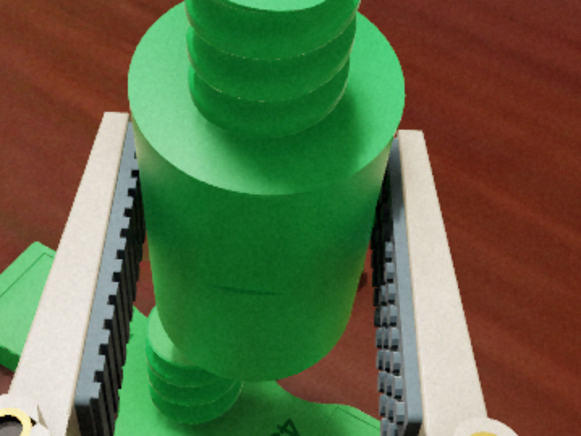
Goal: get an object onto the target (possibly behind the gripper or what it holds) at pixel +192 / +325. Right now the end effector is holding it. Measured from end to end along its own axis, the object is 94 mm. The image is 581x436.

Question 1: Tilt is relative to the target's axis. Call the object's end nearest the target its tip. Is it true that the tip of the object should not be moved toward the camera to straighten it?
No
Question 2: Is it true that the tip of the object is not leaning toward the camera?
Yes
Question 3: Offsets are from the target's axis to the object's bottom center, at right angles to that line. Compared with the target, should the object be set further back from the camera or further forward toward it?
Further back
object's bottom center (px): (254, 288)
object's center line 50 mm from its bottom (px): (263, 147)
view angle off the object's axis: 28°
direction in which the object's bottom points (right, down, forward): [-0.05, 0.55, 0.83]
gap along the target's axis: 21.1 mm
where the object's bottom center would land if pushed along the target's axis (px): (252, 345)
